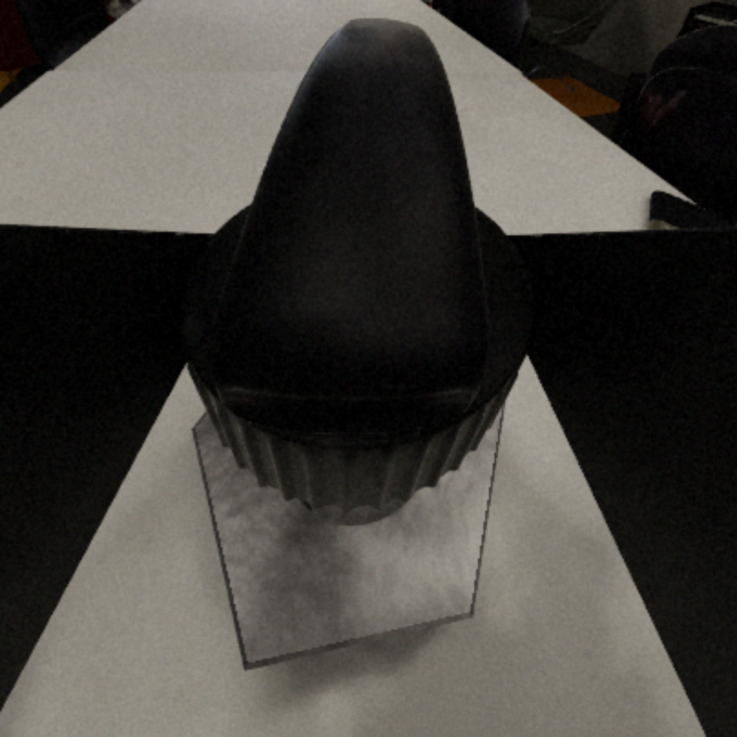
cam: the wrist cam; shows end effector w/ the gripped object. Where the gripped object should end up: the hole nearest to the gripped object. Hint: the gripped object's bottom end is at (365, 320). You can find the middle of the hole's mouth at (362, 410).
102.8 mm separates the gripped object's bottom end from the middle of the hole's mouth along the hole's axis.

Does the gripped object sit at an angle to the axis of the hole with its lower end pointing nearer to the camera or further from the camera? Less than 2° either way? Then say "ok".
nearer
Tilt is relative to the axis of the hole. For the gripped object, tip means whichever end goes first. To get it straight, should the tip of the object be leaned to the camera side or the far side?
Lean it 8° to the far side.
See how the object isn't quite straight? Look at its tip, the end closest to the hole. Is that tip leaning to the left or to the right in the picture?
Right
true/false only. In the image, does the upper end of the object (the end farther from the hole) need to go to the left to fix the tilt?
false
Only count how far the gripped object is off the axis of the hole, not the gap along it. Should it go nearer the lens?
No
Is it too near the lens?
Yes
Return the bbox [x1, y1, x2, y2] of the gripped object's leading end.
[205, 229, 507, 514]
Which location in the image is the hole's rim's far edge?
(371, 331)
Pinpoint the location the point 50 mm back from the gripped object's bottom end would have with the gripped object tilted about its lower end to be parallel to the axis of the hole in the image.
(383, 152)
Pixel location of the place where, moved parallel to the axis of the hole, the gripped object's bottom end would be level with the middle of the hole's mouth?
(352, 453)
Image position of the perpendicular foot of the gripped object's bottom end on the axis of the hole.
(380, 267)
